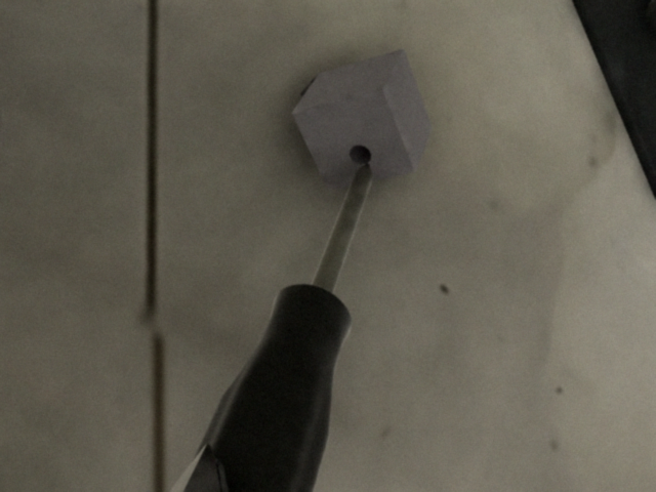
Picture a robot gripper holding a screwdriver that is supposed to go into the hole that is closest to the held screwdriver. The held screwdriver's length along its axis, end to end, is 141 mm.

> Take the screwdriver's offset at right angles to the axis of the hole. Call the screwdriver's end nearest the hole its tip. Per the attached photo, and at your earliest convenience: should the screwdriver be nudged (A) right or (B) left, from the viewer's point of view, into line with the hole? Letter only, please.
B
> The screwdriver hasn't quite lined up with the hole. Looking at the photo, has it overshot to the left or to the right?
It has overshot to the right.
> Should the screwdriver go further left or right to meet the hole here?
left
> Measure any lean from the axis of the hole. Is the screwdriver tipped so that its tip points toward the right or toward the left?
Its tip points toward the left.
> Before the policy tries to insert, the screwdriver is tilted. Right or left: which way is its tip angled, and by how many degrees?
Left, 2 degrees
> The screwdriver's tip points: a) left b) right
a
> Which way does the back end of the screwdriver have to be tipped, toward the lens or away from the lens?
Away from the lens
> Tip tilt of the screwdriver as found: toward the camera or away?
As found, the tip is tilted 4° away from the camera.
